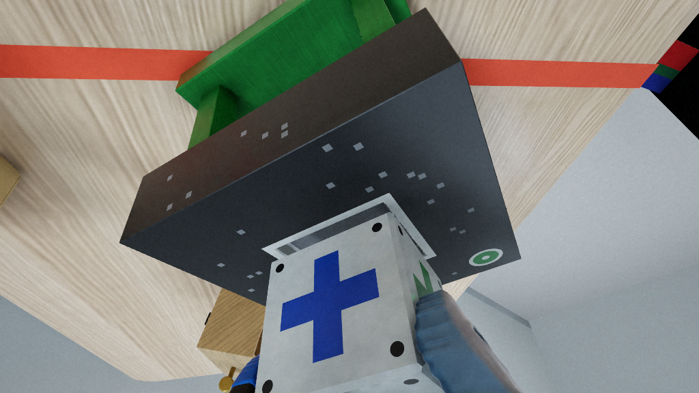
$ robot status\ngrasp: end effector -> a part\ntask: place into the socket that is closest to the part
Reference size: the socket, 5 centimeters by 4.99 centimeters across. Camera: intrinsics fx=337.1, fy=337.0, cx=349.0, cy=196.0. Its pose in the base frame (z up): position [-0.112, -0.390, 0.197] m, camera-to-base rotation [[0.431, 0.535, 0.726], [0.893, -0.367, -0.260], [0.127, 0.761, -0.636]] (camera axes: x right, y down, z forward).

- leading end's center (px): (359,270)
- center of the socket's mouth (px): (356,252)
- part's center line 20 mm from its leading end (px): (365,320)
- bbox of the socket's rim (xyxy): [275, 202, 426, 288]
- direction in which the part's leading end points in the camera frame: [-0.06, -0.68, 0.73]
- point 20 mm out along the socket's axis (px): (362,295)
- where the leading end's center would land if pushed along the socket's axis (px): (353,233)
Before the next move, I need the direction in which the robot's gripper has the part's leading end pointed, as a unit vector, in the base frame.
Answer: [0.14, 0.00, -0.99]
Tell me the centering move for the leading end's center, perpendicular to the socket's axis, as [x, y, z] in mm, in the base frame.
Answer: [14.4, -5.7, 0.0]
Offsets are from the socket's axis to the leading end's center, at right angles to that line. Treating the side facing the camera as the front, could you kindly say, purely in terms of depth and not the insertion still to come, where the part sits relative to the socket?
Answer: In front of it
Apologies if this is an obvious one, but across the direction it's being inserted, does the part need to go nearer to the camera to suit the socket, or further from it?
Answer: further
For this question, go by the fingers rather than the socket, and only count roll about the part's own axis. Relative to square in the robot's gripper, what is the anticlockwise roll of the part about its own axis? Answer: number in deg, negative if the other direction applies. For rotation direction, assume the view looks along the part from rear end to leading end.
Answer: -1
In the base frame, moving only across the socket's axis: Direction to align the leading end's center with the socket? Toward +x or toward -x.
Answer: +x
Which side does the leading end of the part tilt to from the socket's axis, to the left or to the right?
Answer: right
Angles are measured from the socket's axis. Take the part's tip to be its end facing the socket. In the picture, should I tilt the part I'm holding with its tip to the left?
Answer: Yes
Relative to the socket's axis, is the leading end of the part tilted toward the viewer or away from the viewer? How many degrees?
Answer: 8 deg away
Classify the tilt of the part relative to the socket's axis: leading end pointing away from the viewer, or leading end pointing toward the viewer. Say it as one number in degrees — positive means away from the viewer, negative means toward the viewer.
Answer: 8
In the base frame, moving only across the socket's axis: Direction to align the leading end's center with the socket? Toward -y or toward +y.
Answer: -y
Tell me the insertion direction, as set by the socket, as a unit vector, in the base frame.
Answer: [0.00, 0.00, -1.00]
